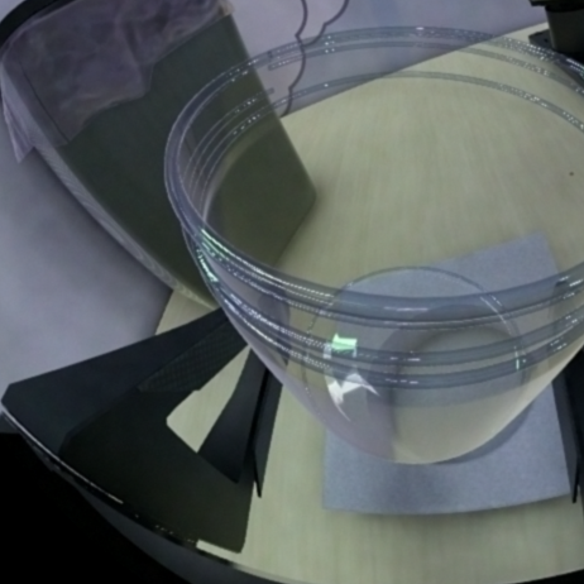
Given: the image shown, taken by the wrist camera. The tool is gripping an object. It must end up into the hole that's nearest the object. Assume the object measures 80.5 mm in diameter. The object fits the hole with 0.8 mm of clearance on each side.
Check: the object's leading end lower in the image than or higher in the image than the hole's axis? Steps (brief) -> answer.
Leading end at [413, 356], hole at [446, 379]
Gap along the axis ≈ 42.6 mm
Pushed straight in, it lands at [449, 388]
Its miss has a component of 9.5 px down in the image
Scale that way ≈ 1.97 px/mm
Offset = 9.5 / 1.97 = 4.8 mm
Answer: lower

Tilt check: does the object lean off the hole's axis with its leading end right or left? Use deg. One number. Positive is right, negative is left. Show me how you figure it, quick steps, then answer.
Leading end at [413, 356]
50 mm back along its center line: [414, 278]
If it were straight, that would be at [341, 283]
The difference has a component of 67.8 px right
At about 3.63 px/mm, that's 67.8 / 3.63 = 18.7 mm
Its rear end leans asin(18.7 / 50) = 22° that way, so its leading end points left
Answer: -22

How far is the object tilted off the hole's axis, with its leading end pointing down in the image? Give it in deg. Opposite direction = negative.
1

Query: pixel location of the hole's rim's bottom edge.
[448, 464]

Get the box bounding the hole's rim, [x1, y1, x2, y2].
[366, 304, 537, 463]

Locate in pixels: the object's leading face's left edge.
[310, 347]

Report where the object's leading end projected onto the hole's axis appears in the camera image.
[411, 345]

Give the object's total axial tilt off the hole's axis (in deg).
22°
